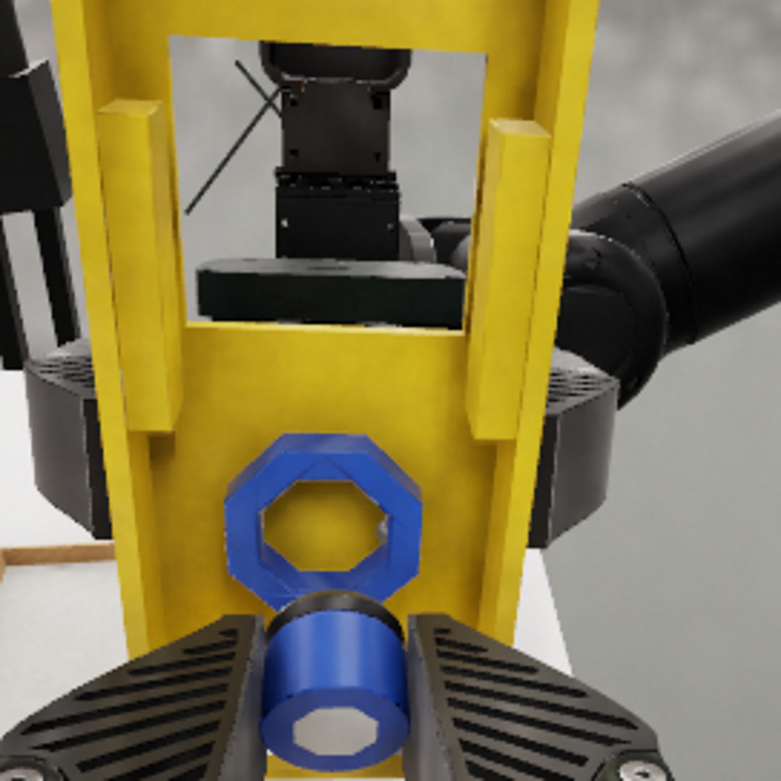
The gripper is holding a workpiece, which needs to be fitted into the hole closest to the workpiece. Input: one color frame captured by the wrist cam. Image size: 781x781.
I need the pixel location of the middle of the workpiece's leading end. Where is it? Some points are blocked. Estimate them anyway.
(334, 629)

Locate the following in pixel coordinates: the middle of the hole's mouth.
(323, 540)

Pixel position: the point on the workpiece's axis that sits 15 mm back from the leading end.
(335, 706)

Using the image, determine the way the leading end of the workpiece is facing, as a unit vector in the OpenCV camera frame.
[-0.06, -0.72, 0.69]

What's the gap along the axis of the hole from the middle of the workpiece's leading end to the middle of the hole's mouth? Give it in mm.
29.5 mm

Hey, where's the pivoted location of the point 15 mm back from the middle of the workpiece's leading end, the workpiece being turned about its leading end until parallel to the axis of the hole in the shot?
(335, 688)

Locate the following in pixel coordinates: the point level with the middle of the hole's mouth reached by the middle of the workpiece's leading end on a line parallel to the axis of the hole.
(334, 537)

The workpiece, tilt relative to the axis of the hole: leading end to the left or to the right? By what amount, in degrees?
0°

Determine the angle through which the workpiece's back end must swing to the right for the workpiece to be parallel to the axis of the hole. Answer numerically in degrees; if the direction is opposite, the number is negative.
0

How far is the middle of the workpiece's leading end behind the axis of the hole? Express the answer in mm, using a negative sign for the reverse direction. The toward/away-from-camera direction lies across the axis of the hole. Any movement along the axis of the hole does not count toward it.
-0.7

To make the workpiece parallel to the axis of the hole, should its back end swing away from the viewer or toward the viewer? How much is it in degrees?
toward, 15°

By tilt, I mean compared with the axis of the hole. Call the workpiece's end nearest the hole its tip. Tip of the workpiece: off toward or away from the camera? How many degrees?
Toward, 15°
